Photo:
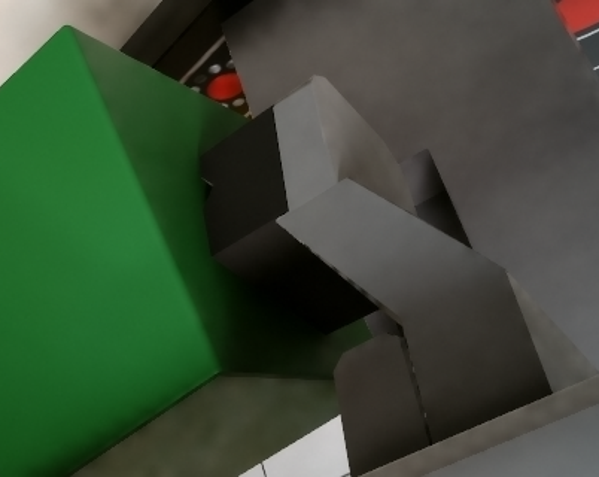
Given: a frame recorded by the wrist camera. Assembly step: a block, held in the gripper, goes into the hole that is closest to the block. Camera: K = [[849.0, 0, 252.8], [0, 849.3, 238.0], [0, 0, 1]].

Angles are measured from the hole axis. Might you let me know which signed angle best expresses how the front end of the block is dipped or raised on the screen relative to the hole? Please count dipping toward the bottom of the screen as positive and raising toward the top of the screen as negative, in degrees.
-2°
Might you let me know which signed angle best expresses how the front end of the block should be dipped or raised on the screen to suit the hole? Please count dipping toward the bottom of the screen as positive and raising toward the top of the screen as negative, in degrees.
+2°
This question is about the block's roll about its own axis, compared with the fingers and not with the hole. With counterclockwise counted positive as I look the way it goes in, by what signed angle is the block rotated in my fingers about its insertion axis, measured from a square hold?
6°
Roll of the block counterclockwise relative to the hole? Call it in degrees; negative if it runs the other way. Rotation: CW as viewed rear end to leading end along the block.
7
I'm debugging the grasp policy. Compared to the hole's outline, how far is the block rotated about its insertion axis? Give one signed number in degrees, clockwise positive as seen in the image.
-7°
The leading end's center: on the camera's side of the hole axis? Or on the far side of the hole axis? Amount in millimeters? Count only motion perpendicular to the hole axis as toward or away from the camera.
camera's side, 8 mm
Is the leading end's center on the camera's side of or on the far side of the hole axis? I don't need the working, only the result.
camera's side
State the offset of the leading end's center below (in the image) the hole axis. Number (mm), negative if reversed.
12
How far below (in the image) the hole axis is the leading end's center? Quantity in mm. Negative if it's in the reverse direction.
12
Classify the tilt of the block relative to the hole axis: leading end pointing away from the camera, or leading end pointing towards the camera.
away
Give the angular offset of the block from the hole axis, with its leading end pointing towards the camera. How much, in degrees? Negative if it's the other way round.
-3
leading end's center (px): (245, 298)
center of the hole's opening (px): (403, 268)
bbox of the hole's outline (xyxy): [313, 147, 510, 392]
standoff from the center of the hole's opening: 57 mm
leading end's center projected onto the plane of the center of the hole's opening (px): (420, 344)
